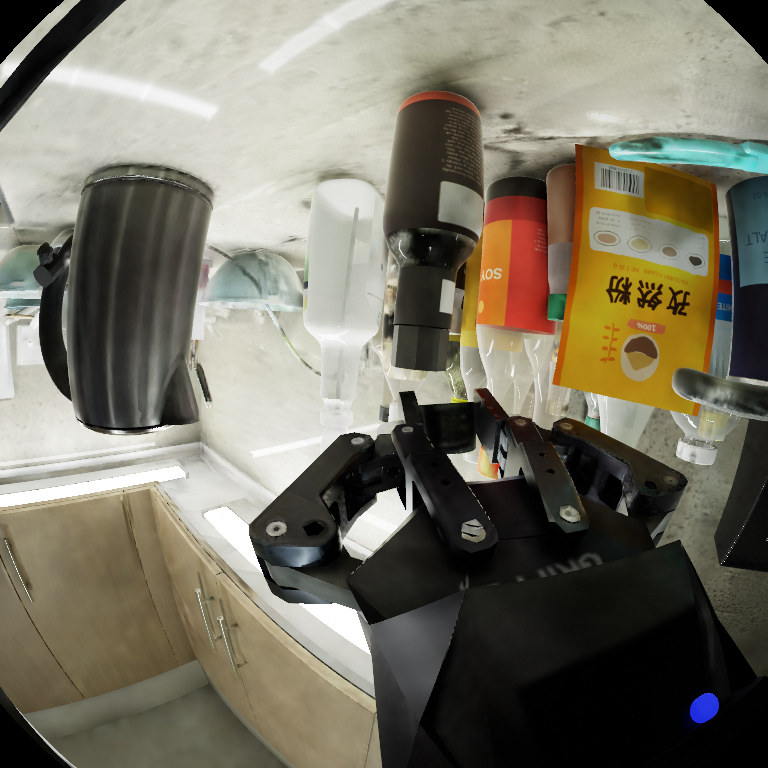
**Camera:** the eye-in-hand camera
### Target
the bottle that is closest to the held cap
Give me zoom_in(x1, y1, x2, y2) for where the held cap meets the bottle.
zoom_in(370, 280, 560, 470)
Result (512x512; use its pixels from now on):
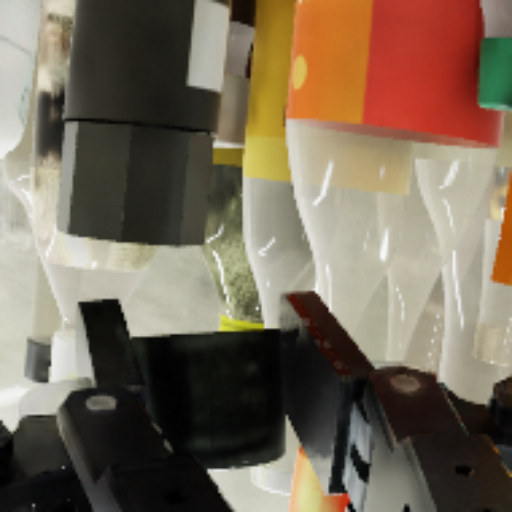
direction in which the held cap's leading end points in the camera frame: [-0.06, -1.00, 0.08]
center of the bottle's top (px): (129, 237)
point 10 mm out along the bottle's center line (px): (124, 288)
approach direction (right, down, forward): [0.08, -0.99, -0.14]

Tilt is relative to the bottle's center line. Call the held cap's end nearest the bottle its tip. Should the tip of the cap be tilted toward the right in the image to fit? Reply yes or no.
yes

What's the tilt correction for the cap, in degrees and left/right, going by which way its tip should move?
9.6° right
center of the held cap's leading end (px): (194, 333)

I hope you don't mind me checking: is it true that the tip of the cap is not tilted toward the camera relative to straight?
Yes

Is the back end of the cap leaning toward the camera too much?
Yes
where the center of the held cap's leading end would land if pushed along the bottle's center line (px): (203, 246)

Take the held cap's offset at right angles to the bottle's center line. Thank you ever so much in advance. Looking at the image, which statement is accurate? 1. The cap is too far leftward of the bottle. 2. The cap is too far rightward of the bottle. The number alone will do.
2

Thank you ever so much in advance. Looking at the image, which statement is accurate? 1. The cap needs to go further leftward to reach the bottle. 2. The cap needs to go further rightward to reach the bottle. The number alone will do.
1
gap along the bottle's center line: 16.6 mm
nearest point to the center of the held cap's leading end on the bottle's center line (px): (120, 322)

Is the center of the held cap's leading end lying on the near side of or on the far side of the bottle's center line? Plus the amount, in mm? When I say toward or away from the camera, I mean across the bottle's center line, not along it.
Unclear from this view: probably between 22.0 mm to the near side and 2.0 mm to the far side. I'd look again from closer, or from another side.
